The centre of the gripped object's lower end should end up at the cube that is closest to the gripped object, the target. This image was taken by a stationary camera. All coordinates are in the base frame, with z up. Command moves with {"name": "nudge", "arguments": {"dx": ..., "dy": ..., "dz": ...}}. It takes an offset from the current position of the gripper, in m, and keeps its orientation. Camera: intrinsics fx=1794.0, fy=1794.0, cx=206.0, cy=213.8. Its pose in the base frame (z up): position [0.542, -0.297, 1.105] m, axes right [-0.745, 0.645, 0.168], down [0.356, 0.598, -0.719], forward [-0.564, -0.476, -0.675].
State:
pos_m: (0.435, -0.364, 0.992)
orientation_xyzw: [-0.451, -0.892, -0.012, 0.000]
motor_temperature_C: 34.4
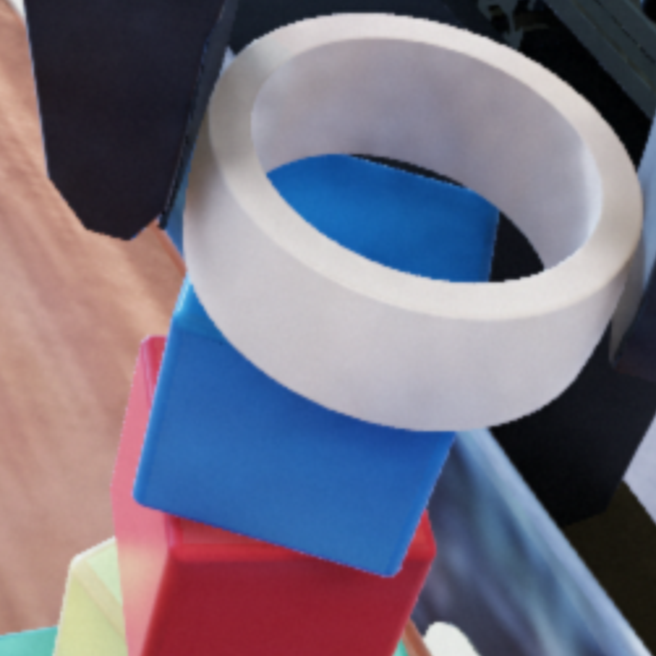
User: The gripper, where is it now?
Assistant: (0.435, -0.364, 0.992)
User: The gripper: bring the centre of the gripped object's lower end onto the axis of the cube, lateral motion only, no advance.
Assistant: {"name": "nudge", "arguments": {"dx": -0.001, "dy": -0.006, "dz": 0.000}}
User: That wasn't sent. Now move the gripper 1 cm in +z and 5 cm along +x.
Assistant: {"name": "nudge", "arguments": {"dx": 0.050, "dy": 0.000, "dz": 0.010}}
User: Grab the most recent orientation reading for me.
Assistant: [-0.451, -0.892, -0.012, 0.000]
